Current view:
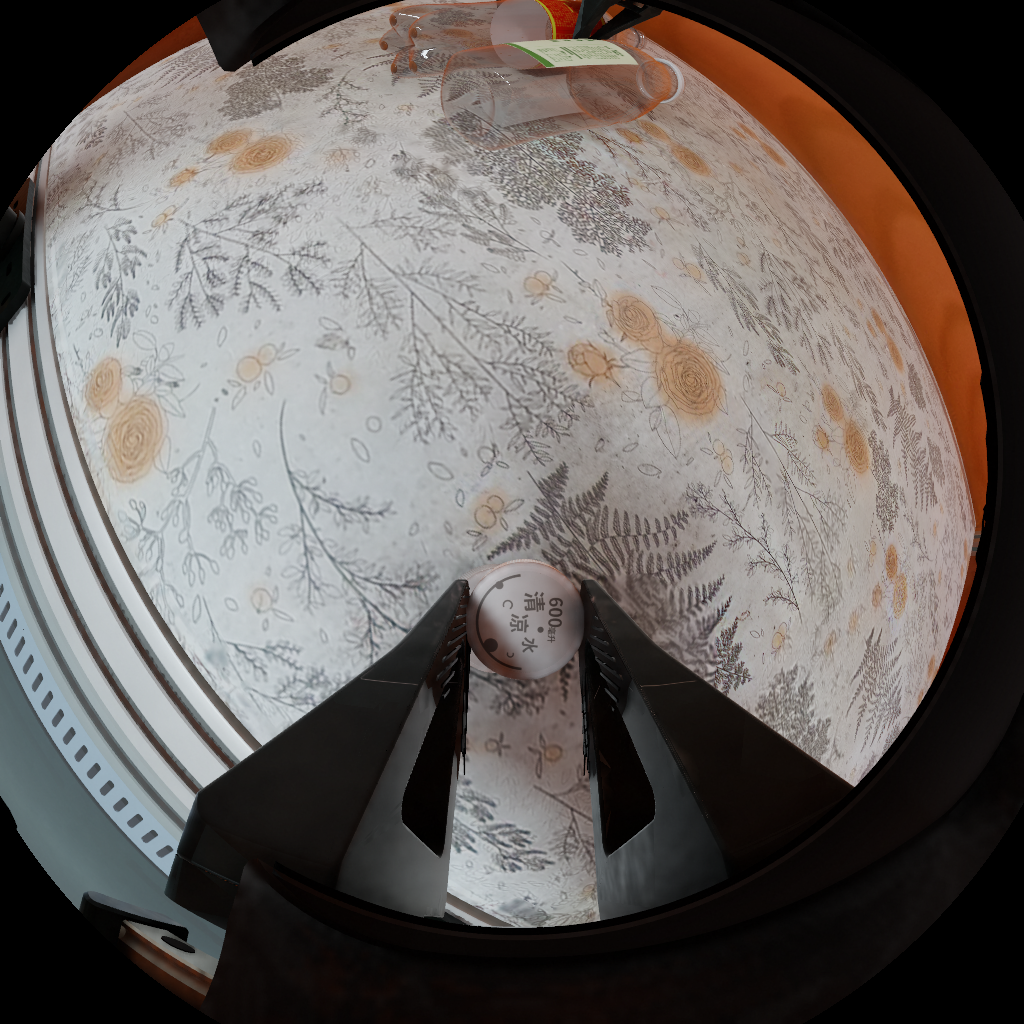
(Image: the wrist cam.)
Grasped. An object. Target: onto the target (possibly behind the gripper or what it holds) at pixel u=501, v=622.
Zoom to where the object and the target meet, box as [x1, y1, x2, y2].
[350, 410, 660, 720]
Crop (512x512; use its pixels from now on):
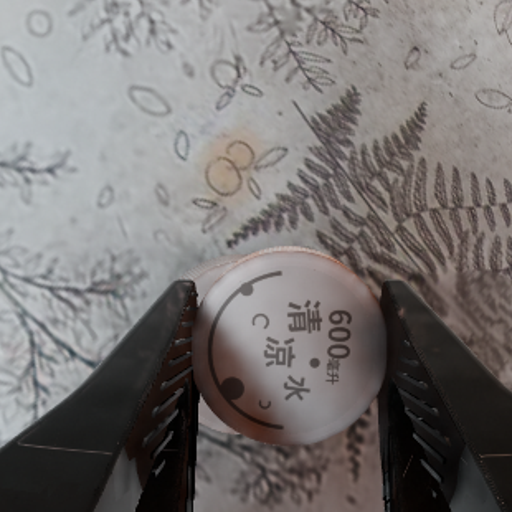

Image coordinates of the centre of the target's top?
[250, 350]

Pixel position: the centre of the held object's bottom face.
[287, 336]

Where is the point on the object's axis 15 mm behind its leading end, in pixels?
[289, 351]

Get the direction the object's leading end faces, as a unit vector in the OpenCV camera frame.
[0.01, 0.11, 0.99]

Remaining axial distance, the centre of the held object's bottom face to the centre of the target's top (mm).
34 mm

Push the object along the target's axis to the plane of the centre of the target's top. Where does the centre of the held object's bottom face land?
[245, 309]

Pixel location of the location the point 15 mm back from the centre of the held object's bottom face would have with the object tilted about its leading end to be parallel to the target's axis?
[316, 353]

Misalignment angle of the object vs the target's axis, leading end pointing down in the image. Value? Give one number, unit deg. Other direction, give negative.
2

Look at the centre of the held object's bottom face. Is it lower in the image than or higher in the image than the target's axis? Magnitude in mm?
higher, 9 mm
